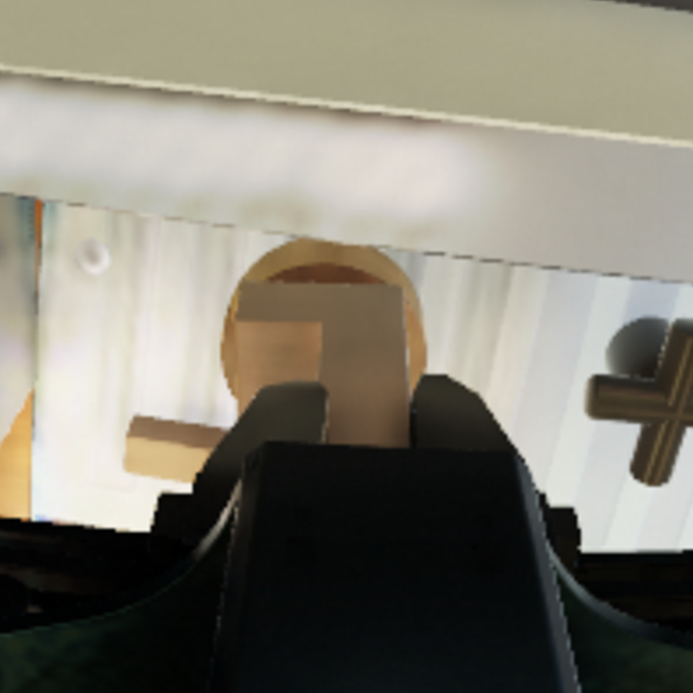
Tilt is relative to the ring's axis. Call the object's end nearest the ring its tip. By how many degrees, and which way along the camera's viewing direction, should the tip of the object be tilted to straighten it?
5° away from the camera
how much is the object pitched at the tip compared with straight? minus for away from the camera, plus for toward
+5°
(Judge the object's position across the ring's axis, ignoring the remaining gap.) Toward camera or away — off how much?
3.5 mm toward the camera.
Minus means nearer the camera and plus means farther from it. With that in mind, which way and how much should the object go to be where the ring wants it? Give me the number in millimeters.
+3.5 mm
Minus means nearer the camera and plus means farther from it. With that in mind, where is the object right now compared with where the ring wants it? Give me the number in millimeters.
-3.5 mm
